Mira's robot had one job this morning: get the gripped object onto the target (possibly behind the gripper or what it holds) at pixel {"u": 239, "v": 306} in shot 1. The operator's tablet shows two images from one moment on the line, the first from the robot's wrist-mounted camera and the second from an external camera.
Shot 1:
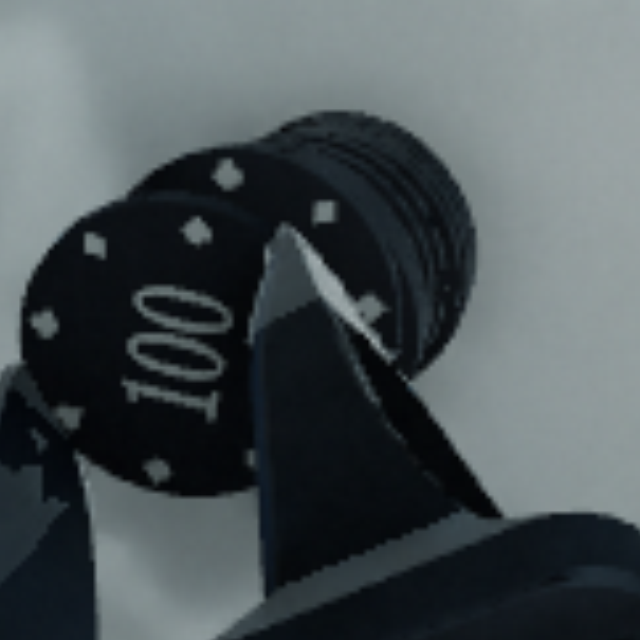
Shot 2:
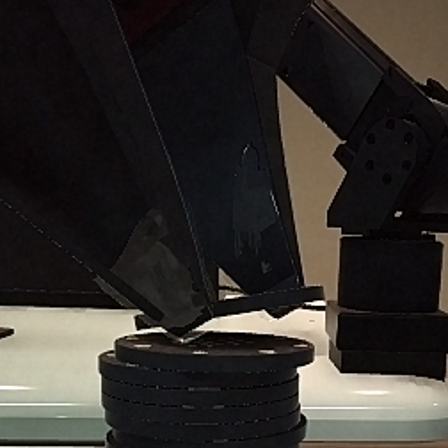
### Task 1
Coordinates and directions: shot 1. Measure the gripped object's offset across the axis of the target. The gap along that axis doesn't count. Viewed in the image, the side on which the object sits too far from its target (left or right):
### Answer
Left
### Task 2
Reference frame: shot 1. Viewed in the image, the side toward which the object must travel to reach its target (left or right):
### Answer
Right
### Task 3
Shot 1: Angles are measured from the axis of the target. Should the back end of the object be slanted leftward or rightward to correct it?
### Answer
It should be slanted leftward.
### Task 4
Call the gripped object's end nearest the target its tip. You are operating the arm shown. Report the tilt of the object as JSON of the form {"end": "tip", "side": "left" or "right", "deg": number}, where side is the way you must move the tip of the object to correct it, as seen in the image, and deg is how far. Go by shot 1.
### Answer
{"end": "tip", "side": "right", "deg": 7}
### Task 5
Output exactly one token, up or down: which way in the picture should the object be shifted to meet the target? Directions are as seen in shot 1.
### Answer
up
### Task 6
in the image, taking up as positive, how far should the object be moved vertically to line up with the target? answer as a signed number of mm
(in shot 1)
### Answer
+3.5 mm
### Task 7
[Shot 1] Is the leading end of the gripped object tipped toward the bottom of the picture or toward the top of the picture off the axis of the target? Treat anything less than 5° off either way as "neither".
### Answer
up
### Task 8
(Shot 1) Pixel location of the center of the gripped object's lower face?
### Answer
(182, 342)
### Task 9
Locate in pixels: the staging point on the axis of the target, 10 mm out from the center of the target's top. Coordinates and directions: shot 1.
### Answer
(212, 331)
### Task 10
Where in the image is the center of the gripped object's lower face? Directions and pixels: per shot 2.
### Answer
(232, 315)
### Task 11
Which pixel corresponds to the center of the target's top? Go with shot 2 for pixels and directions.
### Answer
(217, 341)
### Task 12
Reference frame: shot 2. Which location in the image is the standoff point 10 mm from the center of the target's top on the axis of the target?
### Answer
(217, 290)
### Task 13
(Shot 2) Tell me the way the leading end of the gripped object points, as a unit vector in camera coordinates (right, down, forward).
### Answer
[0.16, 0.98, 0.10]
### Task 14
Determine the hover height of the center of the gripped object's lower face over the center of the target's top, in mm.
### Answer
4.9
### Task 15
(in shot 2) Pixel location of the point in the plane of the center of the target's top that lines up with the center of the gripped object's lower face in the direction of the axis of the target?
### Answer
(232, 338)
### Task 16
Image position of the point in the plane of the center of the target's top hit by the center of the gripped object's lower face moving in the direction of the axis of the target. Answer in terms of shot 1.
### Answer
(196, 330)
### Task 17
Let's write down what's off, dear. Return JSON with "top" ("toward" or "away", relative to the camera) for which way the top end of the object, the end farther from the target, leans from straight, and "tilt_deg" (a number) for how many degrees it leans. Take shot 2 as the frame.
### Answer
{"top": "away", "tilt_deg": 5}
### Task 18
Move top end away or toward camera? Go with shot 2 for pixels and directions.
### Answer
toward
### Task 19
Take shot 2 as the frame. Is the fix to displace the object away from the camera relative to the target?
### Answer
No
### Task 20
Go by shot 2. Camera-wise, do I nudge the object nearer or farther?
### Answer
nearer
